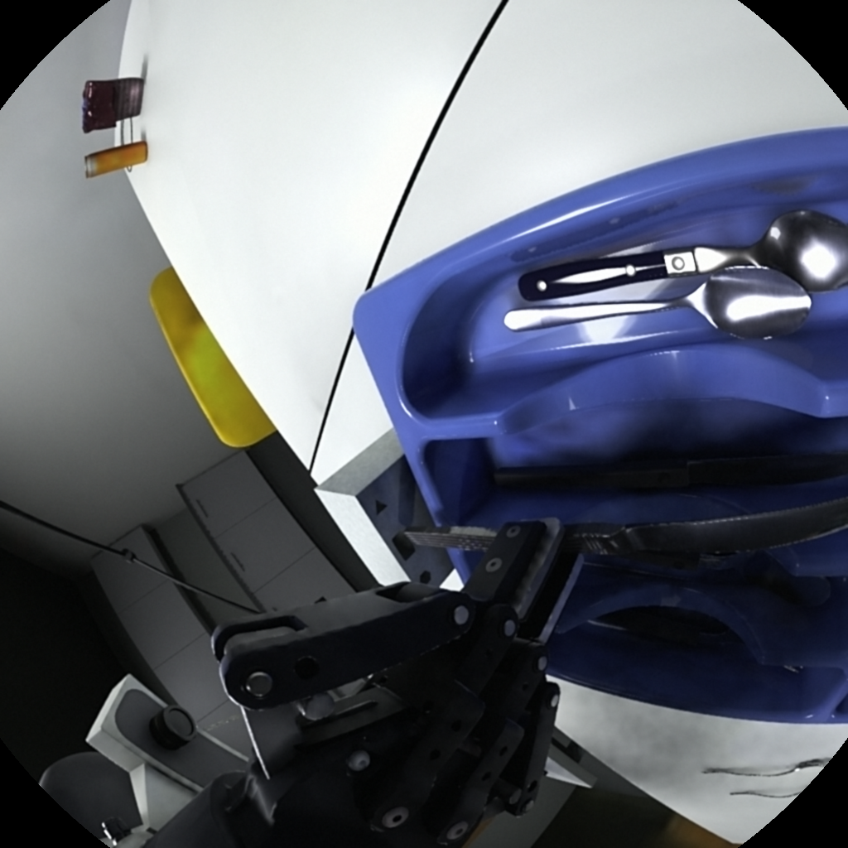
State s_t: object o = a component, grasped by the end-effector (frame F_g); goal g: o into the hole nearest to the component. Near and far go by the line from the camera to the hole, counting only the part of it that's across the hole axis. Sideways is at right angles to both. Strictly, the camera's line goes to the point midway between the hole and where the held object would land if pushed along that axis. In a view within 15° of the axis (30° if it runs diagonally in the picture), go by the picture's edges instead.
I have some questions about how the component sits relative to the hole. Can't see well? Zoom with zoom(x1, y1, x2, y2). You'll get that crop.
zoom(340, 440, 470, 570)
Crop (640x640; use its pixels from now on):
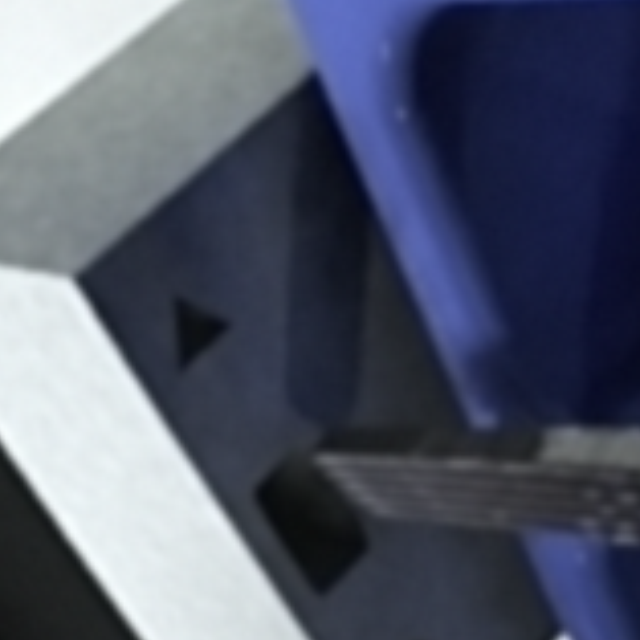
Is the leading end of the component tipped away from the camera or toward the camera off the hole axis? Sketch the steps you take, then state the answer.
Leading end at (348, 471)
30 mm back along its center line: (512, 482)
If it were straight, that would be at (538, 514)
The difference has a component of 30.0 px toward the camera
At about 6.84 px/mm, that's 30.0 / 6.84 = 4.4 mm
Its back end leans asin(4.4 / 30) = 8° that way, so its leading end points away from the camera
Answer: Away
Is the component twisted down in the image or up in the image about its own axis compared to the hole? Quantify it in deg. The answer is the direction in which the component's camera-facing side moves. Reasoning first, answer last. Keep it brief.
Across its leading end, its midline runs from (337, 486) to (359, 455)
Matched to the hole, that would run from (335, 484) to (361, 458)
So it's rolled about 10° down in the image
Answer: Down, 10°
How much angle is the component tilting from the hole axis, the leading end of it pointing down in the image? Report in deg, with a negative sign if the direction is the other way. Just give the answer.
5
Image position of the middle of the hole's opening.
(313, 519)
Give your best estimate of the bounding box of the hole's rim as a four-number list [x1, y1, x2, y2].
[253, 441, 369, 596]
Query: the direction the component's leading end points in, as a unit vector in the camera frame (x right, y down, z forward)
[-0.57, 0.21, 0.79]
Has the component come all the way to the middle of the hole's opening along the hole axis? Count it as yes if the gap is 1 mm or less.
No
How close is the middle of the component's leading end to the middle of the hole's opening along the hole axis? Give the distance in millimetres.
6.9 mm
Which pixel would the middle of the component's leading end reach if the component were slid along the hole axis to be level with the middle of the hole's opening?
(310, 461)
